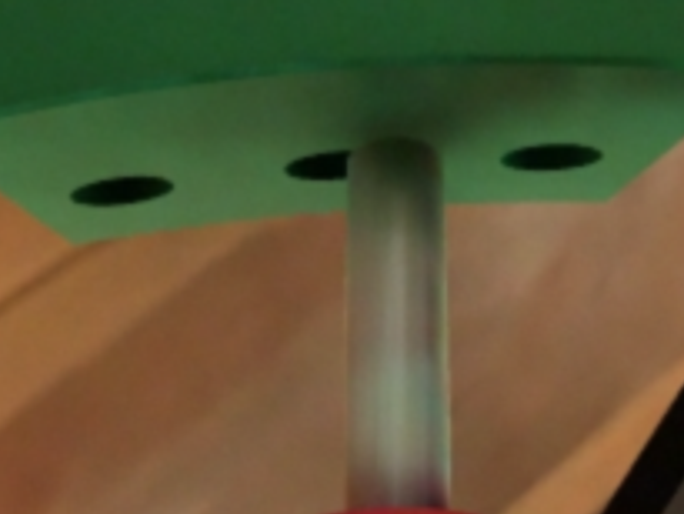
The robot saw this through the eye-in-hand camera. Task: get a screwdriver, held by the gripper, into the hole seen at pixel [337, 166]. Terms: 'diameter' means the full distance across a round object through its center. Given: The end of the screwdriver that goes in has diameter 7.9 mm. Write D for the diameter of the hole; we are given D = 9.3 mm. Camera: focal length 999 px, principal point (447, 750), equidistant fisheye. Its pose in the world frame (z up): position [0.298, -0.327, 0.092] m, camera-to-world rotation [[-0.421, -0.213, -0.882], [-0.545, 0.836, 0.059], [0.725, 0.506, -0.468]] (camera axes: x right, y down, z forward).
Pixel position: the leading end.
(395, 160)
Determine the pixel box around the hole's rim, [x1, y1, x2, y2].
[284, 151, 390, 180]
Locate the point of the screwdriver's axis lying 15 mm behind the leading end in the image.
(396, 323)
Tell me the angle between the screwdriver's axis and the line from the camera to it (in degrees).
58
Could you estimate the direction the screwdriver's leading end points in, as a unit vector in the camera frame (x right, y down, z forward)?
[-0.02, -1.00, -0.03]
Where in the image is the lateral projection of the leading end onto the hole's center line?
(338, 186)
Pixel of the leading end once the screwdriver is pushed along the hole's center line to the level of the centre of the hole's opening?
(393, 138)
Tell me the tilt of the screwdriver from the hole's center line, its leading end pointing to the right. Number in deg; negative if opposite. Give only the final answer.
4
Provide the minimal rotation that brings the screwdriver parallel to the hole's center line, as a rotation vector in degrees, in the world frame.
[-4, -9, 13]
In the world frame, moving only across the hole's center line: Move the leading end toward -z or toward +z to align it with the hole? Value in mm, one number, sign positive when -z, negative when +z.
7.8
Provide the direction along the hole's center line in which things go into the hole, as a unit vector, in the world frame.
[0.50, -0.77, -0.39]
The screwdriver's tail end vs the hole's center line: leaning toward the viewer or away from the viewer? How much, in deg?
16° toward
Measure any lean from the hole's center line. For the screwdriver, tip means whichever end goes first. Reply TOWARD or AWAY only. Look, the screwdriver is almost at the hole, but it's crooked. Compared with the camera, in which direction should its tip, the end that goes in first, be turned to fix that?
TOWARD
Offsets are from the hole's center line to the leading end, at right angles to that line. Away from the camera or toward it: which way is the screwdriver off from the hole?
toward
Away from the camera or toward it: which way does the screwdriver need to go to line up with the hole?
away
